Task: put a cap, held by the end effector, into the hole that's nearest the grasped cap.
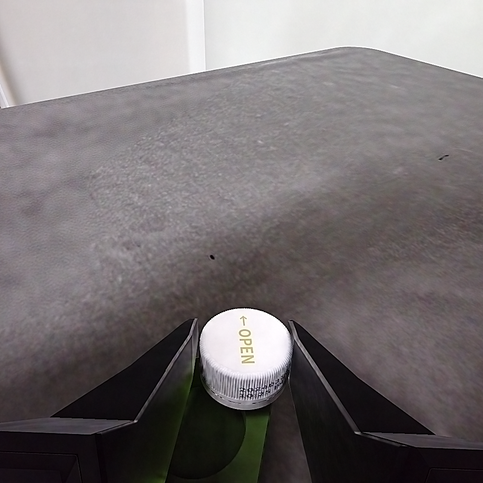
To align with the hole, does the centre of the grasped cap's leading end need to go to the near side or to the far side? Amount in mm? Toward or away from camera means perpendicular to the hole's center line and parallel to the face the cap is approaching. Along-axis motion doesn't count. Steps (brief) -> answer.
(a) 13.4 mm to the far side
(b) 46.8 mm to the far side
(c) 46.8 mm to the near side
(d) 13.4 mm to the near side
Lower end at (243, 369), hole at (197, 421)
Gap along the axis ≈ 5.7 mm
Pushed straight in, it lands at (243, 377)
Its miss has a component of 40.0 px to the far side
Scale that way ≈ 2.99 px/mm
Offset = 40.0 / 2.99 = 13.4 mm
So: d
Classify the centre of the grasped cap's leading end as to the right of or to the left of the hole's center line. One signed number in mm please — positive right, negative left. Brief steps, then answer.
Lower end at (243, 369), hole at (197, 421)
Gap along the axis ≈ 5.7 mm
Pushed straight in, it lands at (243, 377)
Its miss has a component of 47.7 px right
Scale that way ≈ 2.98 px/mm
Offset = 47.7 / 2.98 = 16.0 mm
So: 16.0
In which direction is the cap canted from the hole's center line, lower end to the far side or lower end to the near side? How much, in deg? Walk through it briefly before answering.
Lower end at (243, 369)
10 mm back along its center line: (245, 349)
If it were straight, that would be at (244, 354)
The difference has a component of 5.4 px to the far side
At about 2.8 px/mm, that's 5.4 / 2.8 = 1.9 mm
Its top leans asin(1.9 / 10) = 11° that way, so its lower end points to the near side
So: 11° to the near side
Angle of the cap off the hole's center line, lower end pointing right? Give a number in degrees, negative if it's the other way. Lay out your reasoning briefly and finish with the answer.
Lower end at (243, 369)
10 mm back along its center line: (245, 349)
If it were straight, that would be at (244, 354)
The difference has a component of 1.6 px right
At about 3.07 px/mm, that's 1.6 / 3.07 = 0.5 mm
Its top leans asin(0.5 / 10) = 3° that way, so its lower end points left
So: -3
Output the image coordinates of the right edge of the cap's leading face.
(286, 368)
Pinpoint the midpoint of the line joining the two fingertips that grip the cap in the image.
(244, 330)
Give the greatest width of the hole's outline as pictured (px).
107
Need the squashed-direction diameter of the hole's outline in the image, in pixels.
96
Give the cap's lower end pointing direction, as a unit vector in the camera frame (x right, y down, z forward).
[-0.06, 0.86, 0.51]
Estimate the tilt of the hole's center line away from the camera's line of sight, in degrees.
21
